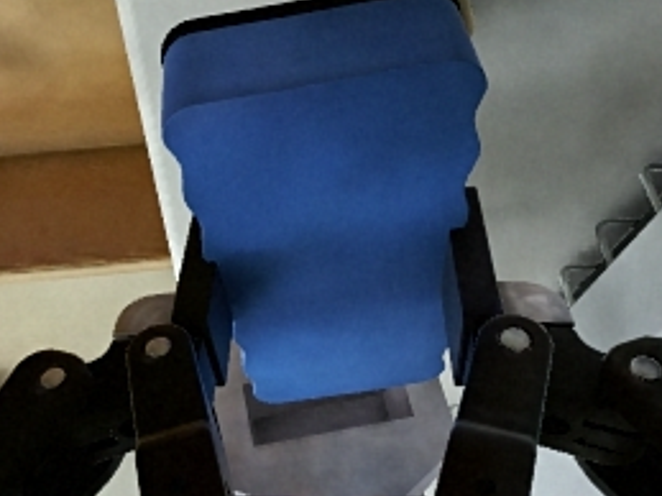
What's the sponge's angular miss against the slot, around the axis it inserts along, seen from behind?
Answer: 5 degrees clockwise
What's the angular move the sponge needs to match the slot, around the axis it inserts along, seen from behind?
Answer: 5 degrees counterclockwise
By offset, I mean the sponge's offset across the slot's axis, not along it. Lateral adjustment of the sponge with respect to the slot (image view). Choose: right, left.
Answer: Left
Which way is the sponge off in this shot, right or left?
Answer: It's off to the right.
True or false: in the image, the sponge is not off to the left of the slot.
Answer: True
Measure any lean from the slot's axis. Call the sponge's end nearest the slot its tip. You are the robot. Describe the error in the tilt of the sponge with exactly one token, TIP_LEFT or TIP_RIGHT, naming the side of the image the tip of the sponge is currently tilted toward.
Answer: TIP_RIGHT
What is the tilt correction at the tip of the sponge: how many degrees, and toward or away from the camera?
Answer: 3° away from the camera
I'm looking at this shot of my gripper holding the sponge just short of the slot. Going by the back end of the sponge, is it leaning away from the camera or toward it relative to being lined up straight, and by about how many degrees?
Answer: Away from the camera, 3°
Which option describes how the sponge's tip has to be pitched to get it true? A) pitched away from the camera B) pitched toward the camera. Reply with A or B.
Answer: A
